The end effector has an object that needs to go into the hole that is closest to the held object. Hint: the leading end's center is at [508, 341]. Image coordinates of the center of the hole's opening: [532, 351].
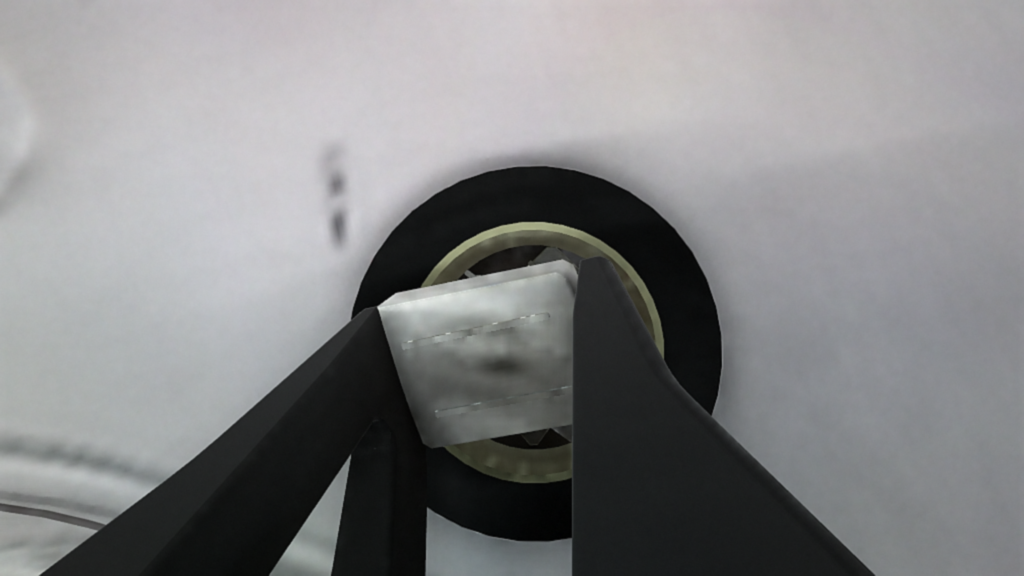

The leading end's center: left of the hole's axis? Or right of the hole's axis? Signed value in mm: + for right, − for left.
-3

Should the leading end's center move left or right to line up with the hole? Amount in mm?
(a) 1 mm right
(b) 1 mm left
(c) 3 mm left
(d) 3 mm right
d

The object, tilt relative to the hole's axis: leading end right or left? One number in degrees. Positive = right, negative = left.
+8

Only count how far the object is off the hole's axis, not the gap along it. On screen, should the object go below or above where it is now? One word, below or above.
below

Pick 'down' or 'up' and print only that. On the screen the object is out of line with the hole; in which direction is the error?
up

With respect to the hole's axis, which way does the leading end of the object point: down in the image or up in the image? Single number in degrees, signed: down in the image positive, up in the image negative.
-17

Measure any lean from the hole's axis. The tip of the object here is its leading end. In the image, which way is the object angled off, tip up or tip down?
Tip up

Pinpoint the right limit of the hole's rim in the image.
[657, 351]

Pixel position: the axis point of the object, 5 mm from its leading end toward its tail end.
[501, 353]

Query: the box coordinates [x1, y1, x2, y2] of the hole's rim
[412, 229, 656, 474]

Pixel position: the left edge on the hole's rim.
[410, 351]

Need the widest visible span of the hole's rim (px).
247 px

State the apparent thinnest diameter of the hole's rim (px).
242 px

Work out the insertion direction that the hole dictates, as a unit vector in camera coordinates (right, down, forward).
[0.04, 0.05, 1.00]

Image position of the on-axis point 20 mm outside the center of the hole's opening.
[531, 358]

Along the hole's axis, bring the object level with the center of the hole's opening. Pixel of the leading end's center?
[510, 339]

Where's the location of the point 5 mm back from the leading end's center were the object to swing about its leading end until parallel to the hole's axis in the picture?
[506, 342]

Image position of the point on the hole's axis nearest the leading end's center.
[532, 354]
